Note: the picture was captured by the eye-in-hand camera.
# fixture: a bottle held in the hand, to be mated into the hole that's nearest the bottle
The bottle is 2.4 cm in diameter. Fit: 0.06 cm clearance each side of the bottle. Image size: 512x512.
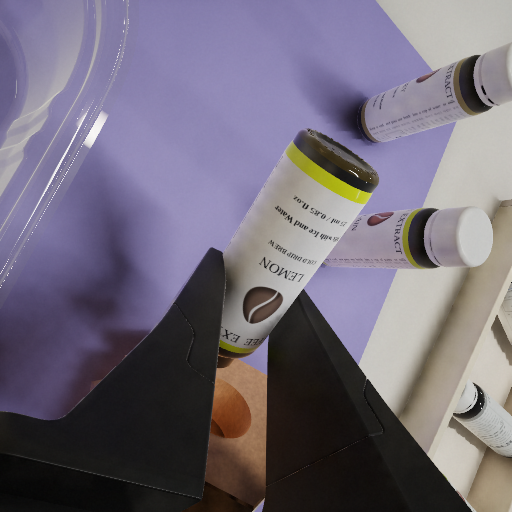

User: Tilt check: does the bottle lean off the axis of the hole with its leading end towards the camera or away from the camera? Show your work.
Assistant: If it were straight, the bottle would be seen about 57° from end-on
It's seen about 52° from end-on
Its rear end leans 57 - 52 = 5° towards the camera, so its leading end points away from the camera
So: away
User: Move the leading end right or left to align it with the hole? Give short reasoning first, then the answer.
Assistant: Leading end at [210, 347], hole at [218, 404]
Gap along the axis ≈ 17.9 mm
Pushed straight in, it lands at [184, 387]
Its miss has a component of 37.8 px left
Scale that way ≈ 3.1 px/mm
Offset = 37.8 / 3.1 = 12.2 mm
So: right
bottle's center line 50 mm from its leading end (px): [297, 217]
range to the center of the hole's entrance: 15.0 cm
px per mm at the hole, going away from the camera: 2.0
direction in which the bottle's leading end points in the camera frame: [-0.49, 0.76, 0.42]
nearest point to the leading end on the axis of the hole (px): [245, 366]
